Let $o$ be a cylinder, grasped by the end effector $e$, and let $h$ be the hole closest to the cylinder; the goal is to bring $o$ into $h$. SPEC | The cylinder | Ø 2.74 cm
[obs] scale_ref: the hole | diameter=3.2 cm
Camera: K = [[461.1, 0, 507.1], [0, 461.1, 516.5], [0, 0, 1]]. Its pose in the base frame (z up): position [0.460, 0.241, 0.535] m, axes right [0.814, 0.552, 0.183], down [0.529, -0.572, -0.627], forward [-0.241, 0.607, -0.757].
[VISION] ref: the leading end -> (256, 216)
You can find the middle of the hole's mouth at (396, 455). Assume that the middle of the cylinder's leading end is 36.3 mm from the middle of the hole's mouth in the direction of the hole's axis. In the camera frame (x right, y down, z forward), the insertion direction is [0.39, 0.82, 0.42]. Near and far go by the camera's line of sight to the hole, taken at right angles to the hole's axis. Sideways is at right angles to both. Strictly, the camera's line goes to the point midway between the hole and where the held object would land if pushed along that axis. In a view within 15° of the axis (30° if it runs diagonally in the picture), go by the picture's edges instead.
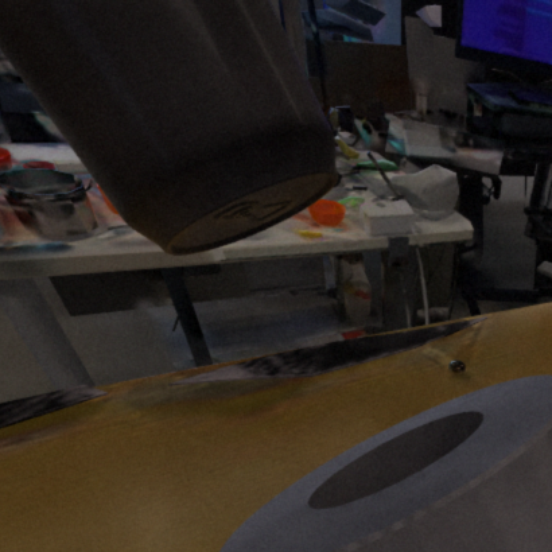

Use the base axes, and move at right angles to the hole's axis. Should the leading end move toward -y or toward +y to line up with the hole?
+y
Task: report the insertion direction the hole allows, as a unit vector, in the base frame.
[0.65, 0.00, -0.76]
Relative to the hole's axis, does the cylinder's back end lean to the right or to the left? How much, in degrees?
Left, 1°
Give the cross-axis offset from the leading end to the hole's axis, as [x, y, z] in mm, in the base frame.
[-1.0, 1.7, -0.9]
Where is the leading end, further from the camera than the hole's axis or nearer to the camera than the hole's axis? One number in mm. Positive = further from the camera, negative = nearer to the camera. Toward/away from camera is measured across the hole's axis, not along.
-2.1
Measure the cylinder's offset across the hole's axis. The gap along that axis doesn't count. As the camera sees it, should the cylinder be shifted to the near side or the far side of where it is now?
the far side
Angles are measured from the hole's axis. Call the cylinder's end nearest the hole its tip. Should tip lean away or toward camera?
toward
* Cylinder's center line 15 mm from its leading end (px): (170, 70)
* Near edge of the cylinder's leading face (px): (243, 195)
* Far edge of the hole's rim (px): (388, 440)
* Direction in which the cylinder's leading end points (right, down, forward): [0.38, 0.78, 0.50]
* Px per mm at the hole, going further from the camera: 1.3
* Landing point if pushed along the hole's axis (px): (394, 459)
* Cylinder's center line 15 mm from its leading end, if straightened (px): (176, 75)
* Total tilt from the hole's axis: 5°
